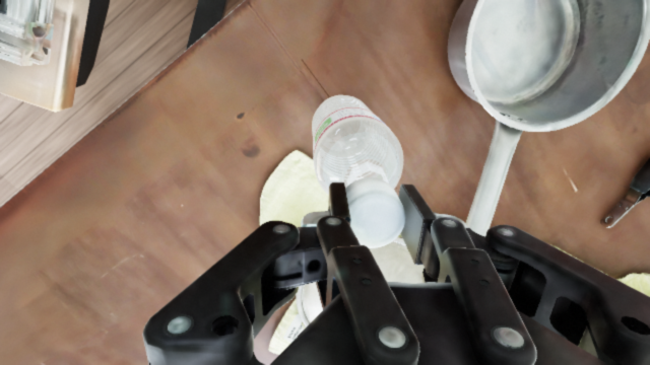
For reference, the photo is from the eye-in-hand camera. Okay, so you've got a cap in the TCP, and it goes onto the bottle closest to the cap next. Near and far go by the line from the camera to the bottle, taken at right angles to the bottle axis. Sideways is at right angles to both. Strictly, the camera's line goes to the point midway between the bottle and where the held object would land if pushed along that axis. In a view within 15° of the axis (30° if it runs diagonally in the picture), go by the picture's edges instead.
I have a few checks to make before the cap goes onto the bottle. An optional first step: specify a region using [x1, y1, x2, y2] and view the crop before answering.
[290, 130, 430, 270]
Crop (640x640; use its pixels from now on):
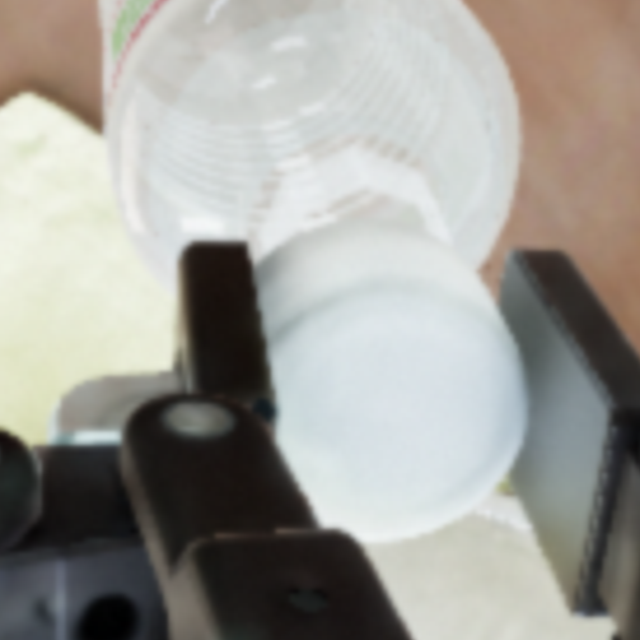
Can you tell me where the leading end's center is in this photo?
(357, 347)
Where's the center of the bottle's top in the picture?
(365, 265)
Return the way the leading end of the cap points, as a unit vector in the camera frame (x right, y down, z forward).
[-0.04, -0.36, 0.93]
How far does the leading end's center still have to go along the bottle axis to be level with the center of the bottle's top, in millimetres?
36.5 mm
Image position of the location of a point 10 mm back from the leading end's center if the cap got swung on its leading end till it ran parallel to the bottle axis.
(372, 387)
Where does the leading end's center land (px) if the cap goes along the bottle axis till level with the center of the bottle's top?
(311, 228)
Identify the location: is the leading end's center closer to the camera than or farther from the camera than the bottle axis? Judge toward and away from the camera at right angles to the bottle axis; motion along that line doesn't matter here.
closer
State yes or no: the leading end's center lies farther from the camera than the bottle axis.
no
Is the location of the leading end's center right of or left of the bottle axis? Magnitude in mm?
4.5 mm left
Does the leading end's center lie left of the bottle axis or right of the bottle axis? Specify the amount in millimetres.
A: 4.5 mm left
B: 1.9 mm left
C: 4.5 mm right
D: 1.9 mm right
A
